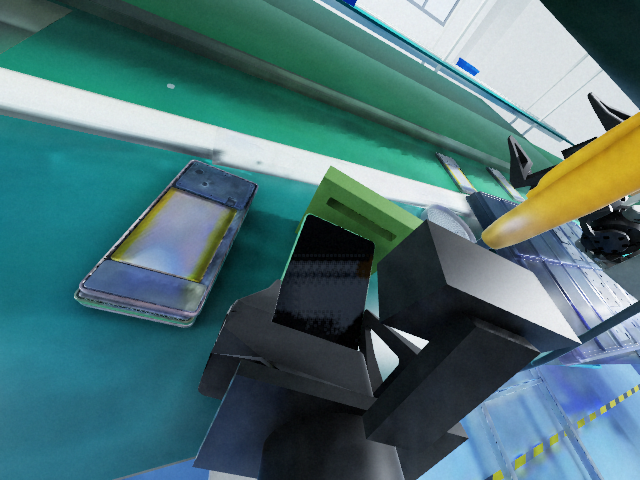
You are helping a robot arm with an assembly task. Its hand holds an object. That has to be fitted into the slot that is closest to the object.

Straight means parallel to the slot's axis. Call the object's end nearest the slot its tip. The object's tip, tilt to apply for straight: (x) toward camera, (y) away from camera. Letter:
y
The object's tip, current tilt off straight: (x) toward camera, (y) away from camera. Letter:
x
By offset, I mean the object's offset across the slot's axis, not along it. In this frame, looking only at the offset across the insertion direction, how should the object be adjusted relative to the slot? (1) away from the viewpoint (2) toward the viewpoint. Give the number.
2
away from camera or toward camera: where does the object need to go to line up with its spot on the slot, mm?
toward camera, 3.0 mm
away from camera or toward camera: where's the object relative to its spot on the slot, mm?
away from camera, 3.0 mm
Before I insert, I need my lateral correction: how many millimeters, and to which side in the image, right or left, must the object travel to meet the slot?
17.0 mm, right
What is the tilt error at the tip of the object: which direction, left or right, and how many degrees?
Left, 4°
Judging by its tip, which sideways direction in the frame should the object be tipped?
Right
